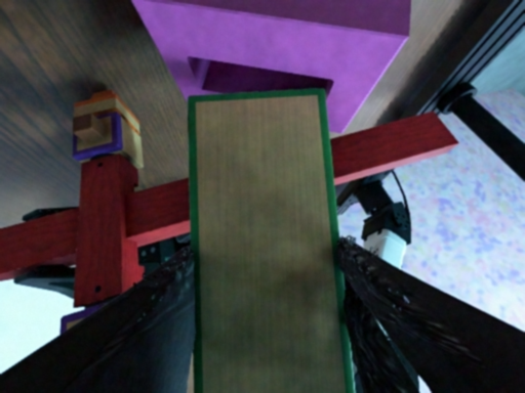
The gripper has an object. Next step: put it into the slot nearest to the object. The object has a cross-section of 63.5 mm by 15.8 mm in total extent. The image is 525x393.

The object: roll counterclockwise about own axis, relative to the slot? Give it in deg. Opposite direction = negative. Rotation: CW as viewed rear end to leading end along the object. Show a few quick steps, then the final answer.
Across its leading end, its midline runs from x=192, y=103 to x=320, y=96
Matched to the slot, that would run from x=192, y=104 to x=321, y=95
So it's rolled about 1° clockwise
Answer: -1
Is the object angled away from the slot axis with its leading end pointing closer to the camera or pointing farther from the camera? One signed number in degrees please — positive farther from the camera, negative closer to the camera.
-4
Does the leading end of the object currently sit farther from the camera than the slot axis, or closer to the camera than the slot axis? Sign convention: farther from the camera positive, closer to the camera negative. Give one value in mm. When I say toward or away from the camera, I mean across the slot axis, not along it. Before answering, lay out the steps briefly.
Leading end at x=256, y=100, slot at x=259, y=85
Gap along the axis ≈ 9.1 mm
Pushed straight in, it lands at x=260, y=84
Its miss has a component of 0.7 px closer to the camera
Scale that way ≈ 1.41 px/mm
Offset = 0.7 / 1.41 = 0.5 mm
Answer: -0.5
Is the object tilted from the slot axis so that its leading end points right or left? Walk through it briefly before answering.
Leading end at x=256, y=100
50 mm back along its center line: x=262, y=200
If it were straight, that would be at x=233, y=196
The difference has a component of 30.0 px right
At about 2.2 px/mm, that's 30.0 / 2.2 = 13.6 mm
Its rear end leans asin(13.6 / 50) = 16° that way, so its leading end points left
Answer: left
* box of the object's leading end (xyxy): [186, 86, 325, 111]
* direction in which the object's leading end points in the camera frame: [-0.06, -0.99, 0.11]
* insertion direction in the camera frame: [0.20, -0.95, 0.22]
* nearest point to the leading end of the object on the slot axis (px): x=255, y=100
